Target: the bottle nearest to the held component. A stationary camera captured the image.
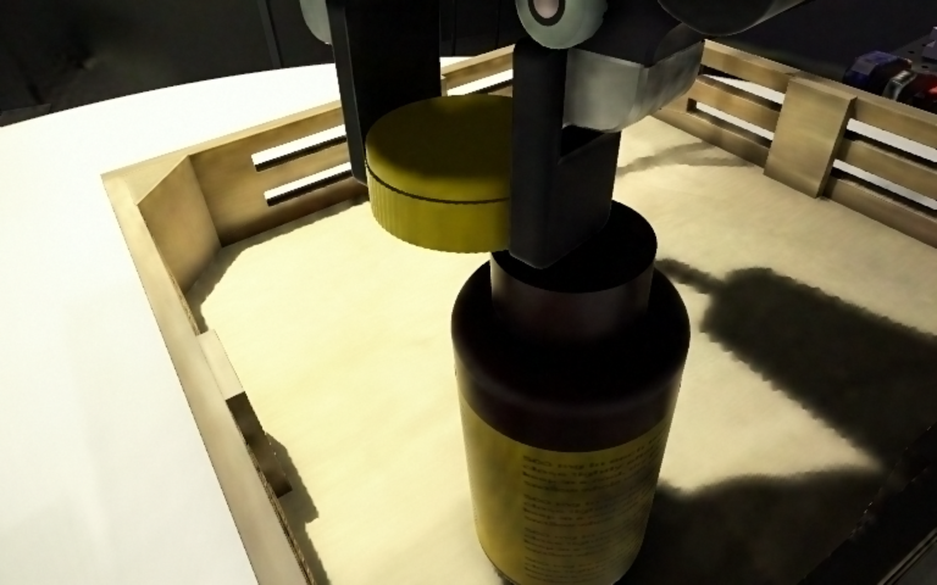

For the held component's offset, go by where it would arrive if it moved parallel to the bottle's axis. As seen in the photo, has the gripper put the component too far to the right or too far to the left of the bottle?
It has put it too far to the left.

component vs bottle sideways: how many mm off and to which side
19.5 mm, left

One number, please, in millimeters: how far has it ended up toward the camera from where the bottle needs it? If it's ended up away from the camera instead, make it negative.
-7.9 mm

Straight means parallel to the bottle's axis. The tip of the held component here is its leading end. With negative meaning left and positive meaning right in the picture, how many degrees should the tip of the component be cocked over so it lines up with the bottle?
2°

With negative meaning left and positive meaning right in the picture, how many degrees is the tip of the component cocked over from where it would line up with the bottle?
-2°

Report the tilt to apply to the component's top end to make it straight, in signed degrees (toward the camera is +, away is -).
+4°

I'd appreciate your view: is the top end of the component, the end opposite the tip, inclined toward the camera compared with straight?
No
